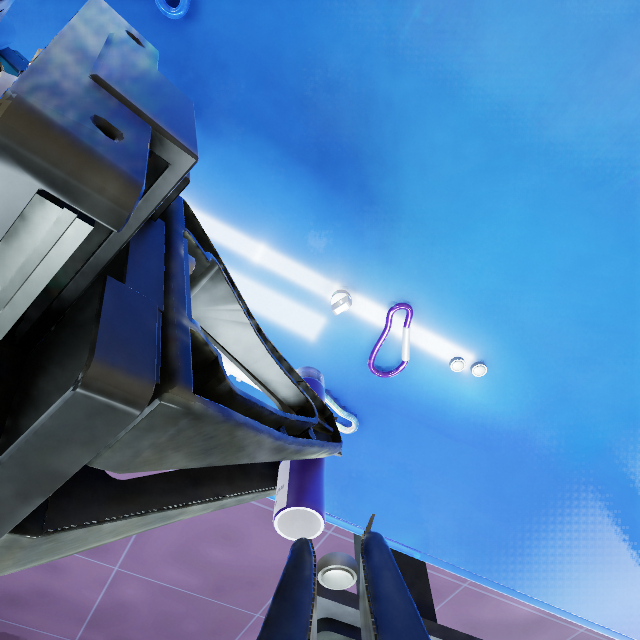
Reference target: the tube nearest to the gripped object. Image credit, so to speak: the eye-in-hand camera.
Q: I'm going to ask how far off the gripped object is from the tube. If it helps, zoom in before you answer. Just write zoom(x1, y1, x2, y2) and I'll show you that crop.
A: zoom(250, 430, 440, 620)
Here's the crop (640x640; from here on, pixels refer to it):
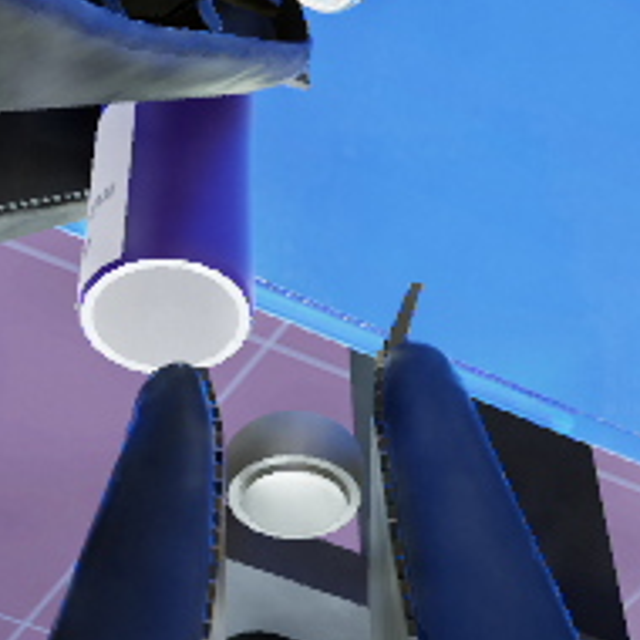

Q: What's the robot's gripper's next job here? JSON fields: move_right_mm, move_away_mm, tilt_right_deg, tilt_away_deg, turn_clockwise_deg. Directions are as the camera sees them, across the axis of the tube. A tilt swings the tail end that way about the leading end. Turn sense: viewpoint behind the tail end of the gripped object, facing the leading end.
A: {"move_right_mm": -8.9, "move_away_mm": 3.7, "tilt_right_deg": 0, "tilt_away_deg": 1, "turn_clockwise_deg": 0}
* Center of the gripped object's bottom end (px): (293, 452)
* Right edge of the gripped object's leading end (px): (362, 455)
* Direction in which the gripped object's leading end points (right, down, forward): [0.02, -0.46, 0.89]
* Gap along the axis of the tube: 12.5 mm
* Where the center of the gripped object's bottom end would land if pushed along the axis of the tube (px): (291, 286)
